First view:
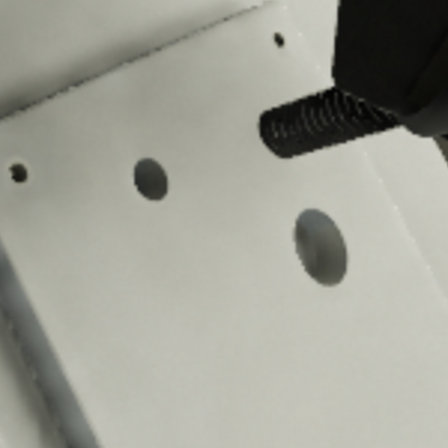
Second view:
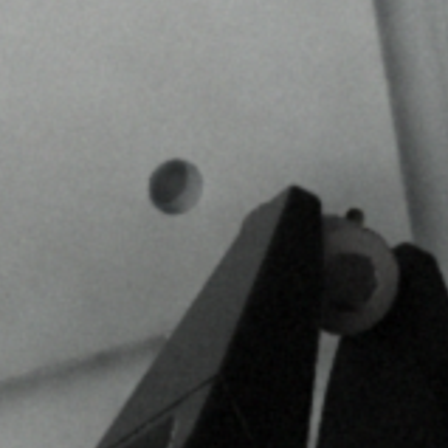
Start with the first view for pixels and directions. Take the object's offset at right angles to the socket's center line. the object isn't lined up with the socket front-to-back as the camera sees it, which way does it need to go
back, away from the camera

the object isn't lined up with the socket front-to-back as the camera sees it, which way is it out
forward, toward the camera

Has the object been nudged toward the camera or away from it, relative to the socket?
Toward it
